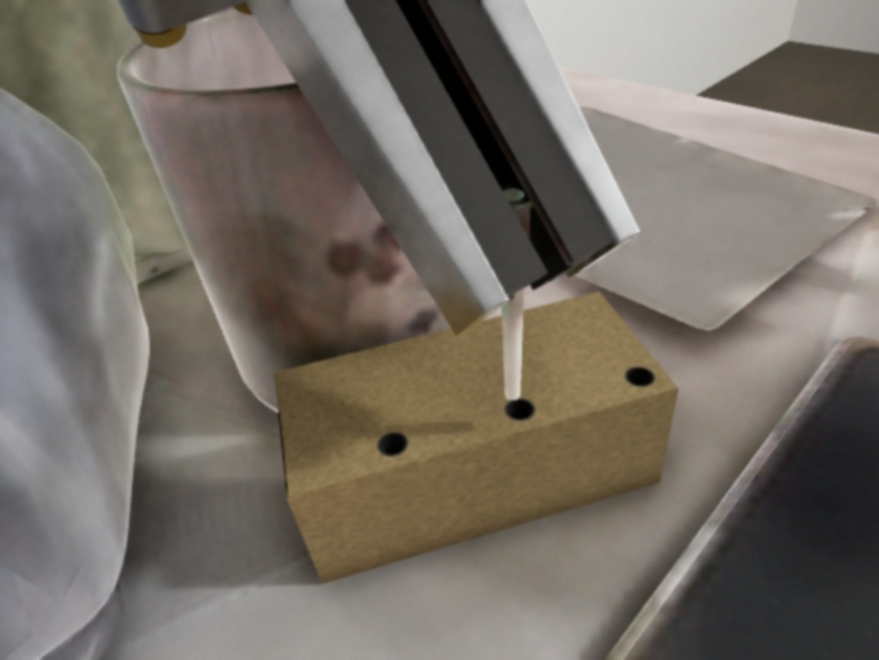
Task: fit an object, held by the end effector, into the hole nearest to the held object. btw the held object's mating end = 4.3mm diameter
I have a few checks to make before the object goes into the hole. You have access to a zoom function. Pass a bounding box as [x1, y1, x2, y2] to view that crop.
[440, 270, 640, 470]
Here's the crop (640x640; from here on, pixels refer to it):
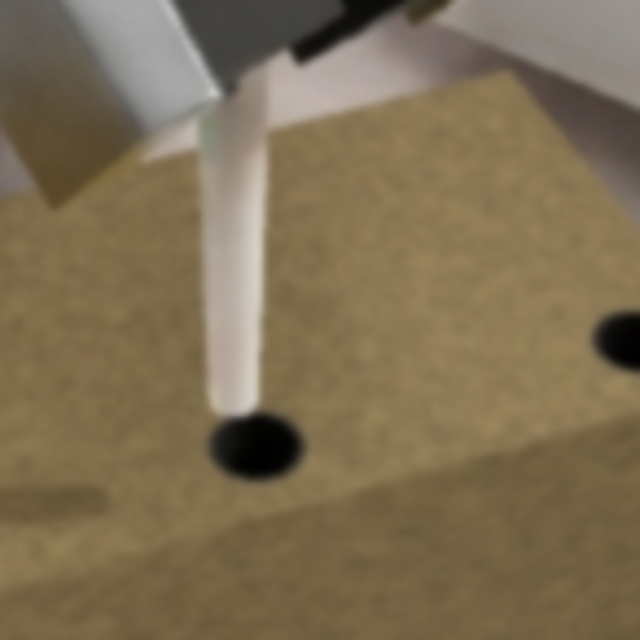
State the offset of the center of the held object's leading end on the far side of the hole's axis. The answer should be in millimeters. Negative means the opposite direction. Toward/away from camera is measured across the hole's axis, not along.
-4
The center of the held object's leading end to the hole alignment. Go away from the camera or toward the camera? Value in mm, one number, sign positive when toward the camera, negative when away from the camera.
-4
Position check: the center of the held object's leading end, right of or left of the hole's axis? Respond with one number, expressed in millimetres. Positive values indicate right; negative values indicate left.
-1
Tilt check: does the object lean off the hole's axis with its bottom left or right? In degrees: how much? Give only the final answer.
left, 0.5 degrees
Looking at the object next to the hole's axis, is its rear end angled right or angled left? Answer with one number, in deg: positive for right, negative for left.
0.5
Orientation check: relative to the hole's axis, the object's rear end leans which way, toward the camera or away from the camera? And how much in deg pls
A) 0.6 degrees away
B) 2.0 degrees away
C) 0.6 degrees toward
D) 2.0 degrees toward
D
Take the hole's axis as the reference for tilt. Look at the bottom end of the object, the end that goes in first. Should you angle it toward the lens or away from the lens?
toward
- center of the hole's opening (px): (256, 446)
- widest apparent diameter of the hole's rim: 84 px
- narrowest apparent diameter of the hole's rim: 60 px
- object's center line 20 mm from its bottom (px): (228, 175)
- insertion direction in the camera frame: [0.10, 0.77, 0.64]
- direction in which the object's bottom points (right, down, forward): [0.09, 0.74, 0.66]
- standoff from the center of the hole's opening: 9 mm
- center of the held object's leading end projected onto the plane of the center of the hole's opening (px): (236, 493)
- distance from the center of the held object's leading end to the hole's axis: 5 mm
